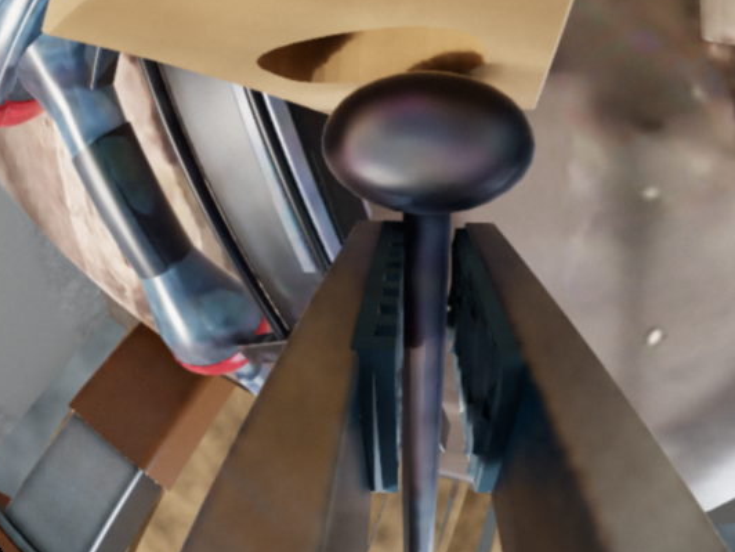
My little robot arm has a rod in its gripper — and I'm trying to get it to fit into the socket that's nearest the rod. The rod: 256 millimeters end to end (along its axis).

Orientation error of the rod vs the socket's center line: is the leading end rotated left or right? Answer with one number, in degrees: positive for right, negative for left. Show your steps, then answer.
Leading end at [428, 76]
50 mm back along its center line: [422, 332]
If it were straight, that would be at [426, 333]
The difference has a component of 4.3 px left
At about 4.97 px/mm, that's 4.3 / 4.97 = 0.9 mm
Its rear end leans asin(0.9 / 50) = 1° that way, so its leading end points right
Final answer: 1
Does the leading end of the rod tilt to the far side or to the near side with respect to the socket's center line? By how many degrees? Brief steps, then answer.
Leading end at [428, 76]
50 mm back along its center line: [422, 332]
If it were straight, that would be at [426, 333]
The difference has a component of 0.6 px to the far side
At about 2.0 px/mm, that's 0.6 / 2.0 = 0.3 mm
Its rear end leans asin(0.3 / 50) = 0° that way
Final answer: 0°
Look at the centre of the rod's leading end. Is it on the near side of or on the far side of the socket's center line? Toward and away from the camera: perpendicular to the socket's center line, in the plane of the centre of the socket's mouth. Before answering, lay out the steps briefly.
Leading end at [428, 76], socket at [368, 60]
Gap along the axis ≈ 1.5 mm
Pushed straight in, it lands at [428, 69]
Its miss has a component of 9.0 px to the far side
Scale that way ≈ 1.65 px/mm
Offset = 9.0 / 1.65 = 5.5 mm
Final answer: far side
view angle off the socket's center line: 71°
